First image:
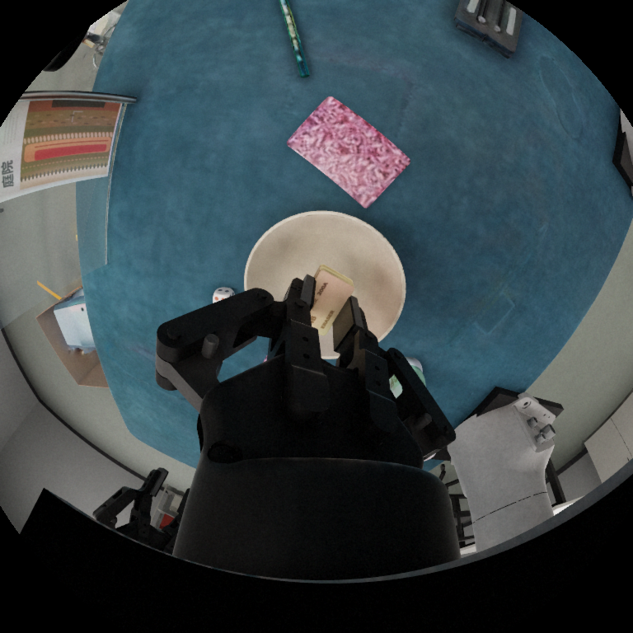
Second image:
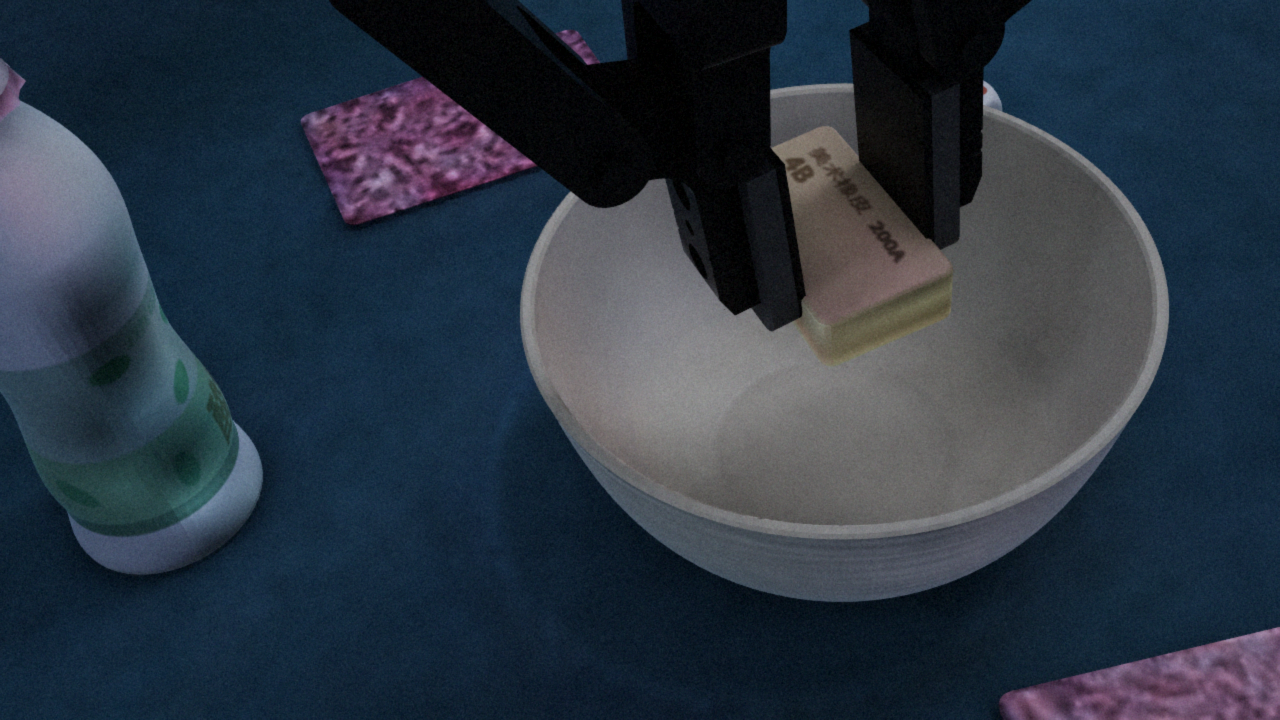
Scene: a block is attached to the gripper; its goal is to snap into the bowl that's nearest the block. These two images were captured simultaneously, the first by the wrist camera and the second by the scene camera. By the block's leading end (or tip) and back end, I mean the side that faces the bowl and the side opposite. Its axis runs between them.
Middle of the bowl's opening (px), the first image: (322, 295)
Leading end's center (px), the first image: (323, 297)
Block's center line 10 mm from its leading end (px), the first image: (323, 303)
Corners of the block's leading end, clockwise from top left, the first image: (321, 262), (354, 279), (324, 327), (293, 313)
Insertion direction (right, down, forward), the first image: [0.12, -0.51, 0.85]
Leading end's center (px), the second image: (830, 265)
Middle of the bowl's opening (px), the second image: (833, 274)
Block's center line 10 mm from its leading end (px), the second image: (828, 229)
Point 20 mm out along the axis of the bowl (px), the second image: (833, 190)
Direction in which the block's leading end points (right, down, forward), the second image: [0.15, 0.59, 0.79]
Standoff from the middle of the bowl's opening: 2.4 mm
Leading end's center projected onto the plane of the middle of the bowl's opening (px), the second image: (830, 275)
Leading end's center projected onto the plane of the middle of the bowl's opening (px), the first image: (323, 295)
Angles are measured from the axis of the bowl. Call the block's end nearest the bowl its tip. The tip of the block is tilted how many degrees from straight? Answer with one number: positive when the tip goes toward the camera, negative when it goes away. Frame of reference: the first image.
-3°
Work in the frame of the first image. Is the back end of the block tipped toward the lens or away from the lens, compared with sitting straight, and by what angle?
Toward the lens, 3°
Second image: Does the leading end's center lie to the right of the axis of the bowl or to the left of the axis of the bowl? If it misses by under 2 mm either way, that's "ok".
ok
